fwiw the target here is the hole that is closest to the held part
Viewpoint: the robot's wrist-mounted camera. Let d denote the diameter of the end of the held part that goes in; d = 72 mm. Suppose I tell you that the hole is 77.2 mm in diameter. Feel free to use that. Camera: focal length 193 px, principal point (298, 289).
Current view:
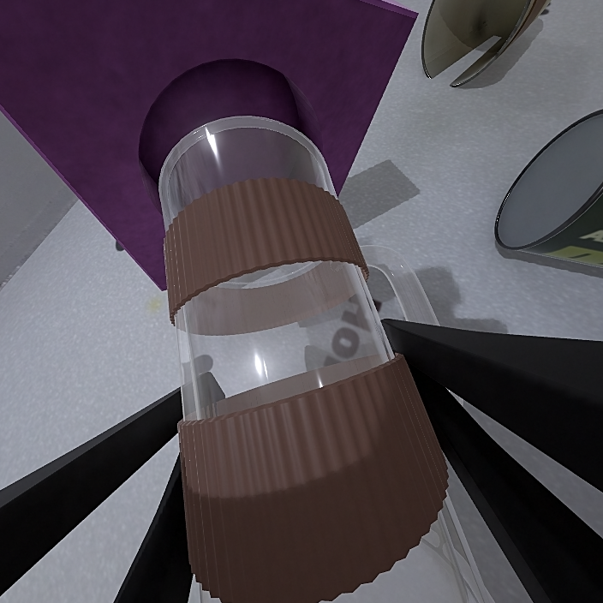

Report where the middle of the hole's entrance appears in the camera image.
(247, 185)

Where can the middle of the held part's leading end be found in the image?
(254, 208)

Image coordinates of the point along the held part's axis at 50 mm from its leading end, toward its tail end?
(279, 309)

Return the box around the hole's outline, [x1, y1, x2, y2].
[138, 60, 322, 245]

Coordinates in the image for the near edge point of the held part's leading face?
(207, 120)

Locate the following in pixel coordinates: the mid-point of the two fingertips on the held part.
(296, 361)

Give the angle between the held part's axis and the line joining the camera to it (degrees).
45°

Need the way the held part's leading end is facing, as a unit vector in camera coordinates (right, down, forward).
[-0.26, -0.90, 0.34]

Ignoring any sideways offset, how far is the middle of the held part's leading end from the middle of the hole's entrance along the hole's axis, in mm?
9 mm

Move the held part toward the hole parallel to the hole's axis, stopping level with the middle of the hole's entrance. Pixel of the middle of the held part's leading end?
(248, 196)

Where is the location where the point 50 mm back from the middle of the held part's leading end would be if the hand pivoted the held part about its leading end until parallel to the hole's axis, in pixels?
(302, 300)

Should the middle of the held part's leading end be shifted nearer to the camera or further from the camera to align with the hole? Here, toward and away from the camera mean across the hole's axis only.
Nearer

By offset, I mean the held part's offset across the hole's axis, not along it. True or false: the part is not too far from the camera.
False

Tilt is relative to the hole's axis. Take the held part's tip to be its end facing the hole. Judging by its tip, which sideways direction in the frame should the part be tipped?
Left
